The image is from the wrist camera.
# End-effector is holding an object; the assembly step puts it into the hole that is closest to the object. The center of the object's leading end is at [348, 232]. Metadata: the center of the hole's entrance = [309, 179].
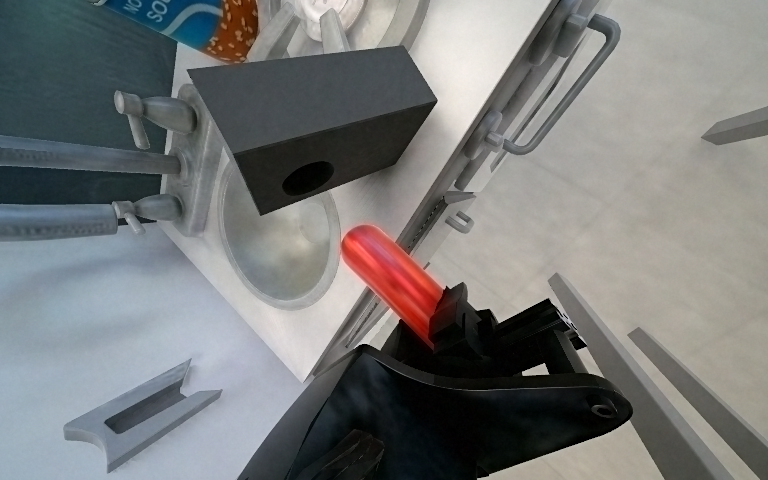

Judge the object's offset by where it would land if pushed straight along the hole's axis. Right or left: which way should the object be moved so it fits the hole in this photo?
left

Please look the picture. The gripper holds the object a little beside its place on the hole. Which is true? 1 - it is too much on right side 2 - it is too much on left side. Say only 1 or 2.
1

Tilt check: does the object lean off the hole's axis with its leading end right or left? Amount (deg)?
15° left

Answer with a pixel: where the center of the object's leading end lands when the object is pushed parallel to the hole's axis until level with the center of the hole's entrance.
[321, 184]

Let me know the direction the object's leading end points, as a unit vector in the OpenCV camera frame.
[-0.71, -0.70, 0.03]

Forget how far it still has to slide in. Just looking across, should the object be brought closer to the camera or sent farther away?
closer

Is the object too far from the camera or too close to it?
Too far from the camera, by 12.3 mm.

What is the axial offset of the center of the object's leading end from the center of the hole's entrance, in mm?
29.3
